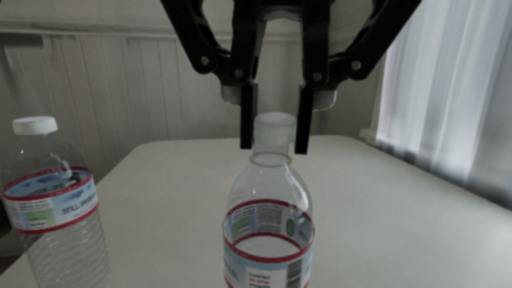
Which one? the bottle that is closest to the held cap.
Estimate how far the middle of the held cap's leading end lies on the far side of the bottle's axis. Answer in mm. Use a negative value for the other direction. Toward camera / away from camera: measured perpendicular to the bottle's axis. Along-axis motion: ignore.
+3
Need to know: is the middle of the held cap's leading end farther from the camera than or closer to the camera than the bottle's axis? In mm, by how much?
farther, 3 mm
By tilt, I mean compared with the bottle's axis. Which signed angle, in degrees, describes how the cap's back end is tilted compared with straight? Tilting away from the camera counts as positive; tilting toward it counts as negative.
-10°
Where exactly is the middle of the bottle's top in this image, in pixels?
(271, 143)
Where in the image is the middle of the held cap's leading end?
(274, 135)
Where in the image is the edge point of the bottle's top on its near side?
(270, 149)
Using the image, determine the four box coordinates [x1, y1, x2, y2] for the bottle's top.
[253, 138, 288, 148]
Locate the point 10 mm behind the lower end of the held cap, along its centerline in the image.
(275, 121)
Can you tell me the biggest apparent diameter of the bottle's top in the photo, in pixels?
35 px
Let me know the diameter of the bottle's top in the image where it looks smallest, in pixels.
10 px
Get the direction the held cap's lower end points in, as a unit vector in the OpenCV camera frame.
[-0.01, 0.89, 0.46]
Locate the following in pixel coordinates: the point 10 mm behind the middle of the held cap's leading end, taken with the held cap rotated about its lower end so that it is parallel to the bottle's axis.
(275, 120)
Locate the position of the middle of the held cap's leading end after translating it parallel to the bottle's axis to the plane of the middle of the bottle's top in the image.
(274, 142)
